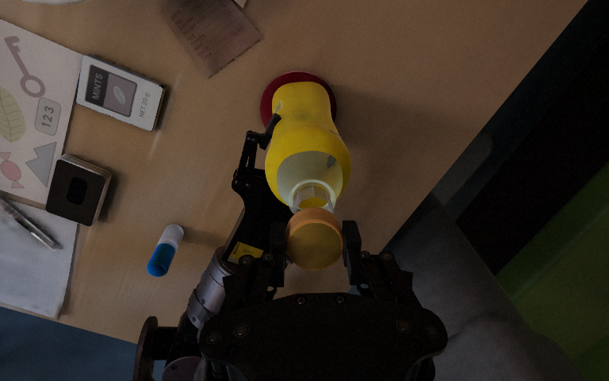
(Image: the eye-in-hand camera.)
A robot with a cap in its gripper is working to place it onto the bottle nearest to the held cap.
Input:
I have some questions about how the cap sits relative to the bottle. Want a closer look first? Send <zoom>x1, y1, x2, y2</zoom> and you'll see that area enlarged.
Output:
<zoom>250, 160, 370, 280</zoom>
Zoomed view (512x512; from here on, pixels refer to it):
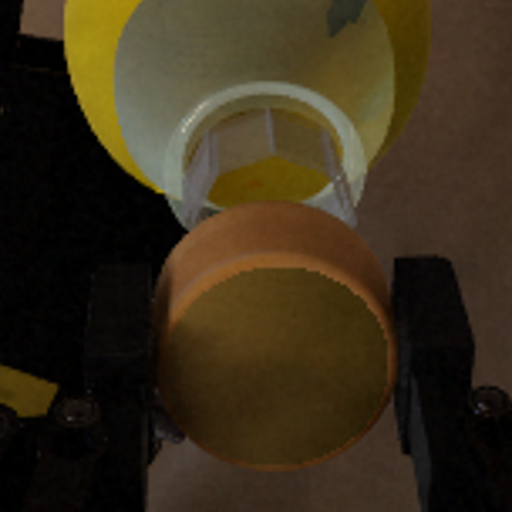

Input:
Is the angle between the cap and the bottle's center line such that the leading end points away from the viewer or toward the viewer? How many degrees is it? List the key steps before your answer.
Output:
If it were straight, the cap would be seen about 37° from end-on
It's seen about 27° from end-on
Its rear end leans 37 - 27 = 10° toward the viewer, so its leading end points away from the viewer
Answer: Away, 10 deg

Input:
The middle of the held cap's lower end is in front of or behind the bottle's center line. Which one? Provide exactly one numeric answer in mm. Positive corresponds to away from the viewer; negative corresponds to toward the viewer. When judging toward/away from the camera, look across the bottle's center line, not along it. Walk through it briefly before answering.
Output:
Leading end at (271, 308), bottle at (271, 222)
Gap along the axis ≈ 26.3 mm
Pushed straight on, it lands at (258, 200)
Its miss has a component of 23.0 px toward the viewer
Scale that way ≈ 5.62 px/mm
Offset = 23.0 / 5.62 = 4.1 mm
Answer: -4.1

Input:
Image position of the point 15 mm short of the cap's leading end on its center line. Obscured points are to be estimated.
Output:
(276, 363)

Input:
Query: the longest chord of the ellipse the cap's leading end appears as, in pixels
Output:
236 px

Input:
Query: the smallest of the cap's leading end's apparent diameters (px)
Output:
213 px

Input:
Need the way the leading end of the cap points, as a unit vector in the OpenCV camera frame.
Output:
[-0.02, -0.34, 0.94]

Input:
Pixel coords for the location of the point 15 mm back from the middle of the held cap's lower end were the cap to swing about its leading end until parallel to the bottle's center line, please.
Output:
(279, 382)
